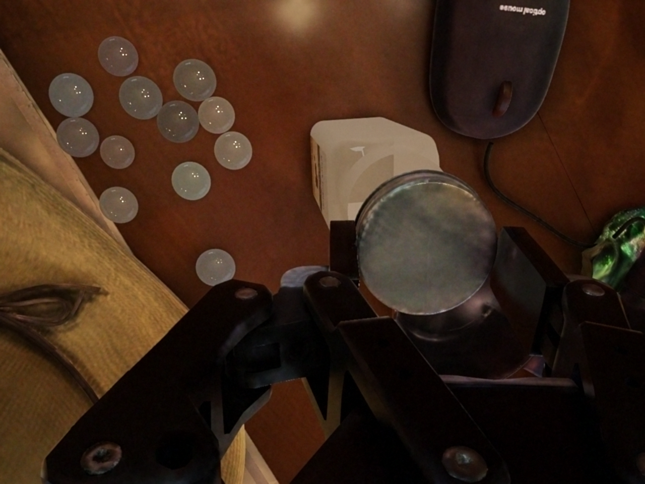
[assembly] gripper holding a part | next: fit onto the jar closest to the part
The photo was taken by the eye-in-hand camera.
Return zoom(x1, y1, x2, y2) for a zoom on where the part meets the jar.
zoom(300, 100, 560, 360)
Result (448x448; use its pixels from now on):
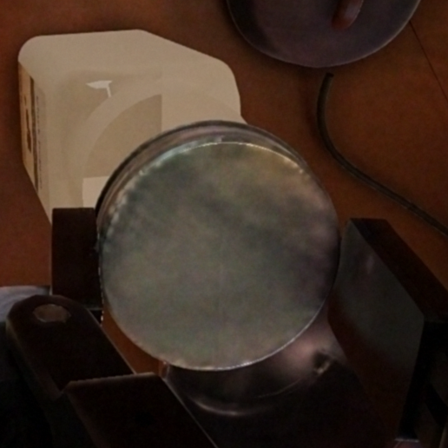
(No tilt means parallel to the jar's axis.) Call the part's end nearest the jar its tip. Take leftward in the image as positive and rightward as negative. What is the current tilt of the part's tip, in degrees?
-7°
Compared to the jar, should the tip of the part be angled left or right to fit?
Left.
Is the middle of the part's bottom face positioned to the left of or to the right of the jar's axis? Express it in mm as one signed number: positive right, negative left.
1.2
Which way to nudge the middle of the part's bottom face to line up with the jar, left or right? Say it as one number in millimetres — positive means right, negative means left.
-1.2
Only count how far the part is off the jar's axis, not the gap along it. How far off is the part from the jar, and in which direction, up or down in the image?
4.7 mm down
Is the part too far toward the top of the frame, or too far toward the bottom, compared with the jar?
Too far toward the bottom
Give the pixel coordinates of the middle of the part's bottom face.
[207, 239]
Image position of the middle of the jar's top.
[173, 186]
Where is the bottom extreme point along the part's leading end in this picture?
[200, 349]
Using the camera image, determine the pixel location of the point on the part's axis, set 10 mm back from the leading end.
[217, 257]
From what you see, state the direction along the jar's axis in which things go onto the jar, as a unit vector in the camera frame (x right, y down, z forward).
[-0.12, -0.32, 0.94]
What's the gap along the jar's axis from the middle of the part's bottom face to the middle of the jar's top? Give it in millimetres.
20.0 mm
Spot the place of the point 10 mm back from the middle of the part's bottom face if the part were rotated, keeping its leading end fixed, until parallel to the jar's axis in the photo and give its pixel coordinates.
[224, 257]
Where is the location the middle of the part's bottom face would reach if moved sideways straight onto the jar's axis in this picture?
[202, 215]
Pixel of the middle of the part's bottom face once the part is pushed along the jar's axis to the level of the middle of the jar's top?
[178, 208]
